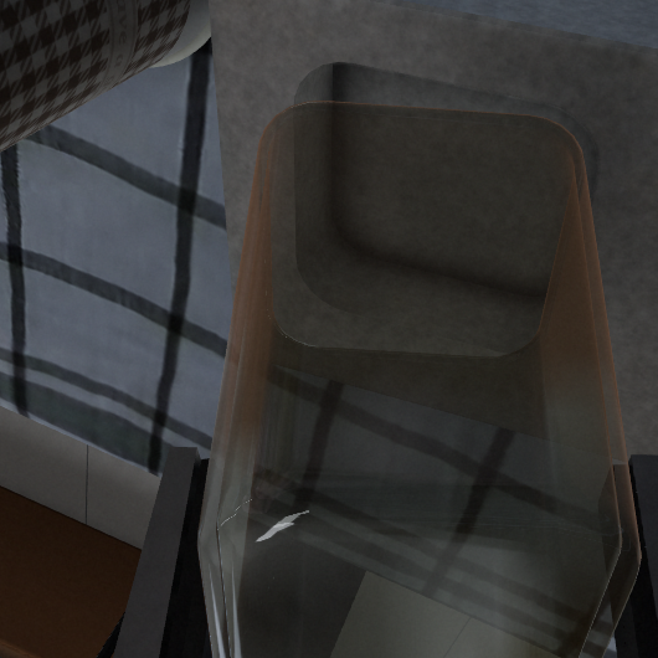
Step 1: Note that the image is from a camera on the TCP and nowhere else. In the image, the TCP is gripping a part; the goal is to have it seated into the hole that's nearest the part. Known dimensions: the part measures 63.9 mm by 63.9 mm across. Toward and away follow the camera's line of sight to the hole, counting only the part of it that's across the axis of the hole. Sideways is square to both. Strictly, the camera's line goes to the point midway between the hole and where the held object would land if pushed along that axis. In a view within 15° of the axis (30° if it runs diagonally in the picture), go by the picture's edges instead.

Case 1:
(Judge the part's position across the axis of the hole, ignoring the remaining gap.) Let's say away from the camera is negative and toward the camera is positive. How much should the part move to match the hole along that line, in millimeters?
-0.8 mm

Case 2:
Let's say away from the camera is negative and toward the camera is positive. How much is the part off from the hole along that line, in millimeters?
+0.8 mm

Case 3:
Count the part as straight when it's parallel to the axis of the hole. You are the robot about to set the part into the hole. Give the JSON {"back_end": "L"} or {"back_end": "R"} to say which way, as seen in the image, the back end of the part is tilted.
{"back_end": "R"}

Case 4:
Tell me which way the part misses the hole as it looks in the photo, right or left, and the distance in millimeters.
Left, 1.0 millimeters

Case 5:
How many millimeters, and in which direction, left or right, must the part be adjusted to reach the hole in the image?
1.0 mm, right
